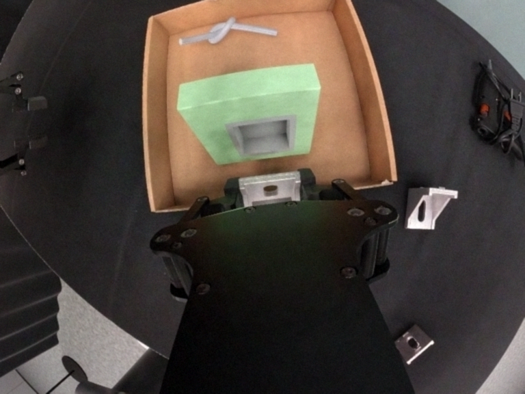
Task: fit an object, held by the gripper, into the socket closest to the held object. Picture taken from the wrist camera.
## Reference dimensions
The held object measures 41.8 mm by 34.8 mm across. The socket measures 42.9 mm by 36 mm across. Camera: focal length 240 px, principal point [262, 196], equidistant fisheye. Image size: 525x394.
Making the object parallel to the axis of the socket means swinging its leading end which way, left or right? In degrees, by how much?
right, 0.9°

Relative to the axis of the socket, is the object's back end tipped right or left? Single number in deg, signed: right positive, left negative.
0.9

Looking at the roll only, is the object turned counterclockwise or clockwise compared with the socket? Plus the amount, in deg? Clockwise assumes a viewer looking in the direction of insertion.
clockwise, 2.4°

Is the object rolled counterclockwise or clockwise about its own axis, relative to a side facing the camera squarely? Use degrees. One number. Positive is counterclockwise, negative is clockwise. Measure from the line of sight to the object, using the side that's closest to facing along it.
-0.3

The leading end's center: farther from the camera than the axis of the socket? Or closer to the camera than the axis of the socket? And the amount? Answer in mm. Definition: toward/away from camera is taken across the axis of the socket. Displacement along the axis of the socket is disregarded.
0 mm

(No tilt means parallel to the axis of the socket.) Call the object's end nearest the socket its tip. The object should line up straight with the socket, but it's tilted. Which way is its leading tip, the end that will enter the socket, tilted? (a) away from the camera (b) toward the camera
a
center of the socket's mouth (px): [264, 139]
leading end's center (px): [269, 183]
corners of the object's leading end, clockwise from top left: [262, 174], [275, 172], [276, 191], [265, 192]
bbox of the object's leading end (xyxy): [262, 172, 276, 192]
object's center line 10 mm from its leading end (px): [271, 198]
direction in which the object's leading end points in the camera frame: [-0.11, -0.95, 0.30]
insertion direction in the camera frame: [-0.09, -0.96, 0.26]
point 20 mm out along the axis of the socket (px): [267, 165]
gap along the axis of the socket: 33 mm
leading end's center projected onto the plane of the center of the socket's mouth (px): [264, 139]
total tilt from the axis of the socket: 2.4°
